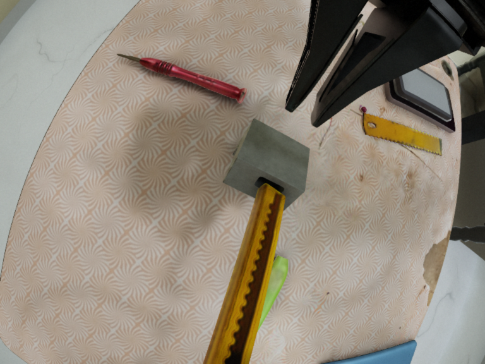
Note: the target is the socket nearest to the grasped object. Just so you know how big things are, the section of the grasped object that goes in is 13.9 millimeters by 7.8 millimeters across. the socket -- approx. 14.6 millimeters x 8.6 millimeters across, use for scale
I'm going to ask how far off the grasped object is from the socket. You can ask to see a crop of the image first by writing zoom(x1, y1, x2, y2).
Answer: zoom(210, 160, 340, 290)
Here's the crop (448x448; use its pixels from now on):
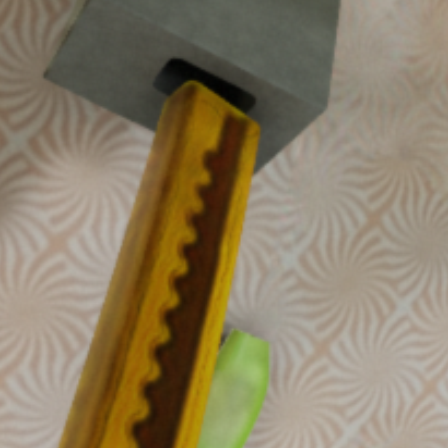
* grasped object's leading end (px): (213, 111)
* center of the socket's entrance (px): (204, 92)
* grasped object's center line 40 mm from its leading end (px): (155, 343)
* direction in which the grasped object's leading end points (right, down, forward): [0.25, -0.66, 0.71]
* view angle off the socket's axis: 49°
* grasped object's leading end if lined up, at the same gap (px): (202, 99)
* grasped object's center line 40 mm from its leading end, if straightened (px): (148, 354)
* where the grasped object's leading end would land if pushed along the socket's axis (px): (215, 104)
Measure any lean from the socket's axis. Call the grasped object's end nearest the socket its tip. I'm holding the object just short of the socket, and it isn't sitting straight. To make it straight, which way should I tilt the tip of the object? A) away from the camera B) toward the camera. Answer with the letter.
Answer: B
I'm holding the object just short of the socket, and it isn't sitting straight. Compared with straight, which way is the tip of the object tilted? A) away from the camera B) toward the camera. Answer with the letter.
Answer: A
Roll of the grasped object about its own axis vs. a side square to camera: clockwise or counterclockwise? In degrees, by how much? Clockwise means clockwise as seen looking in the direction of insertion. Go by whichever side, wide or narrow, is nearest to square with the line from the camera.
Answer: clockwise, 29°
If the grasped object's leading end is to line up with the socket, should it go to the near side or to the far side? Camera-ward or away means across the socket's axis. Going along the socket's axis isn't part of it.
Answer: near side
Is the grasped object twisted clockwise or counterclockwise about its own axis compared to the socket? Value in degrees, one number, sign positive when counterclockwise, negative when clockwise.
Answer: -10
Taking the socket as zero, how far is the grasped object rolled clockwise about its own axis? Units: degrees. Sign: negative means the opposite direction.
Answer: 10
